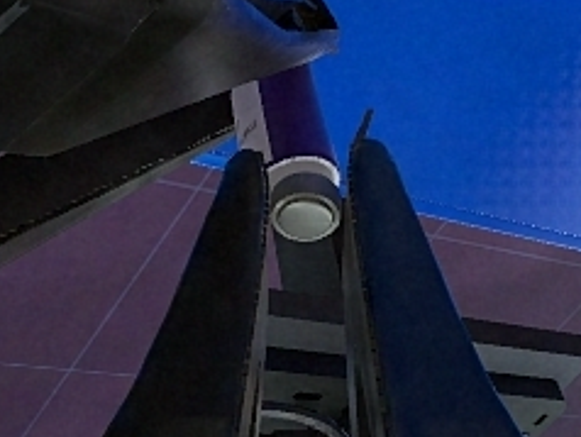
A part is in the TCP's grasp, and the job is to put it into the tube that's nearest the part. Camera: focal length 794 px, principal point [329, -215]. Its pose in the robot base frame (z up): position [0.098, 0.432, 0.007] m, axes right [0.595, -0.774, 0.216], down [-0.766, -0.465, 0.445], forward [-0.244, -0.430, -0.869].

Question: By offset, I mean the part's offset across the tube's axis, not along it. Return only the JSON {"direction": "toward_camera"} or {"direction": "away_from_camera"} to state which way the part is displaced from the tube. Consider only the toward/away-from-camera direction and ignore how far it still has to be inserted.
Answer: {"direction": "toward_camera"}

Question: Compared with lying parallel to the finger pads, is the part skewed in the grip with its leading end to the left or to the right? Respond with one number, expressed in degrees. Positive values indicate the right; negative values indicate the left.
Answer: 0

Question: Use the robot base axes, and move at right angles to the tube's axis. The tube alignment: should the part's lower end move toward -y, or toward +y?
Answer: -y

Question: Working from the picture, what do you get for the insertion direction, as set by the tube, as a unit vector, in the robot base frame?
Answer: [0.00, 0.00, -1.00]

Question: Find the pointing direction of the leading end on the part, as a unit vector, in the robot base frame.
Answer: [0.07, -0.20, -0.98]

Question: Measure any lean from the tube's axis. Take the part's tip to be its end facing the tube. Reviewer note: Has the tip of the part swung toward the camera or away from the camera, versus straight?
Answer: The tip has swung 5° away from the camera.

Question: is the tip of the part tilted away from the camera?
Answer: yes

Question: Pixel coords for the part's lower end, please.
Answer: [305, 195]

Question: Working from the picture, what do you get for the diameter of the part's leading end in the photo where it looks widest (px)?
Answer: 71 px

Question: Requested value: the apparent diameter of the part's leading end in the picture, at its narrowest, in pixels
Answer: 51 px

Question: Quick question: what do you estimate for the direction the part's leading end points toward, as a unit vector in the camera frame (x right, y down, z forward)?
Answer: [-0.01, -0.39, 0.92]

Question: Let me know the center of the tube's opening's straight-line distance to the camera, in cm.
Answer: 11.9 cm

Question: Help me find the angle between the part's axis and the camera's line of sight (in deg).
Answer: 50°

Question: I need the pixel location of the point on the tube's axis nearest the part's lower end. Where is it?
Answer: [303, 228]

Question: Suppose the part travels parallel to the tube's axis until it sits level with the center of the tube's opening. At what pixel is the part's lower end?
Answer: [297, 155]
